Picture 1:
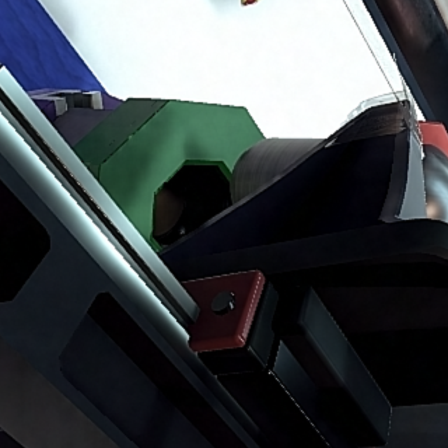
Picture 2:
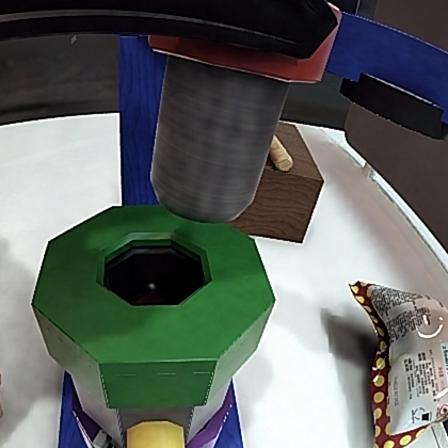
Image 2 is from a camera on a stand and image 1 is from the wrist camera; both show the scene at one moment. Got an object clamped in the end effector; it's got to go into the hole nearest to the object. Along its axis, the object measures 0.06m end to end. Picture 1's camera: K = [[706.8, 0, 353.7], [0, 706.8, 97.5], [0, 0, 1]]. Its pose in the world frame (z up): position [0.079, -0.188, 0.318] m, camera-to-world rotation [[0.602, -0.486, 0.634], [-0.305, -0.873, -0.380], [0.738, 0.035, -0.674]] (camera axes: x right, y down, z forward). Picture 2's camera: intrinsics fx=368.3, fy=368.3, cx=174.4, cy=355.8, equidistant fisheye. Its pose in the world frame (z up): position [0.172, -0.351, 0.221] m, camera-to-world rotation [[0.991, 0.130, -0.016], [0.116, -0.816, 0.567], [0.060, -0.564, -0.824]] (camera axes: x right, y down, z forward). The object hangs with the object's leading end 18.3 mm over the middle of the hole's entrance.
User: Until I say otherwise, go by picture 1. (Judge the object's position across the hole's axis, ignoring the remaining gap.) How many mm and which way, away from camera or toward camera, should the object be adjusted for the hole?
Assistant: 3 mm toward the camera.
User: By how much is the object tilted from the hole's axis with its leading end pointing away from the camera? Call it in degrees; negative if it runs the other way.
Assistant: -2.4
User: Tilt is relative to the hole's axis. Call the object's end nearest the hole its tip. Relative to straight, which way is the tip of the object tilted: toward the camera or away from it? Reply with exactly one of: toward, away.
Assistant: toward
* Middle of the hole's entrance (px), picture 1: [199, 213]
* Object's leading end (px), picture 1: [259, 184]
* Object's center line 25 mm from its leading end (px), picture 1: [330, 189]
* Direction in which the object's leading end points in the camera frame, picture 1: [-0.78, 0.03, 0.63]
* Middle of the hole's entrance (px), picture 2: [153, 264]
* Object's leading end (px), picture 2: [199, 200]
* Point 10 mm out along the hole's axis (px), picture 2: [154, 235]
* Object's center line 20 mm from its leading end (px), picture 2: [215, 125]
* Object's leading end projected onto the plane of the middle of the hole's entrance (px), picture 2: [192, 256]
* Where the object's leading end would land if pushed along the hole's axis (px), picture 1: [217, 176]
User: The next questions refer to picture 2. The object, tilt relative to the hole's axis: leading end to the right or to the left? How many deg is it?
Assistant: 4.9° left
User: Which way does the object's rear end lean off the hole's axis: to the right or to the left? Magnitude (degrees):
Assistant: 4.9° right
